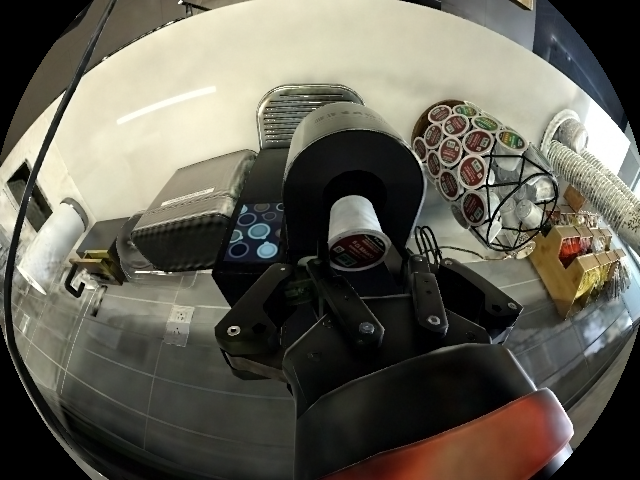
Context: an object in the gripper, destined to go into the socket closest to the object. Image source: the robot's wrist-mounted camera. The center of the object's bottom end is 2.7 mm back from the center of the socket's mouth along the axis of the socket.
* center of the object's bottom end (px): [351, 210]
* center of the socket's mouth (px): [354, 199]
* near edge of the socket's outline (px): [348, 170]
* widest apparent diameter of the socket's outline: 66 px
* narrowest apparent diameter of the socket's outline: 53 px
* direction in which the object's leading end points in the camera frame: [0.00, -0.77, 0.64]
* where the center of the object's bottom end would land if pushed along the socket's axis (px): [351, 208]
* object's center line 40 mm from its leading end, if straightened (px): [358, 244]
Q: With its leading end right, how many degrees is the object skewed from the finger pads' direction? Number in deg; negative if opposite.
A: 1
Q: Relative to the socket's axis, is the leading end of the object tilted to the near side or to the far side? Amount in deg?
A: near side, 4°
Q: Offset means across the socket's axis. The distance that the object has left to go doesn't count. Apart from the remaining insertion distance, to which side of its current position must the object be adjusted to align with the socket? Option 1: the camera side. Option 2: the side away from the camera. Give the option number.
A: 1
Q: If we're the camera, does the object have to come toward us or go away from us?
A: toward us
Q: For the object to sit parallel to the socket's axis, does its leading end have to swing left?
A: yes
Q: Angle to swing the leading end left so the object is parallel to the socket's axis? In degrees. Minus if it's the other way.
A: 2
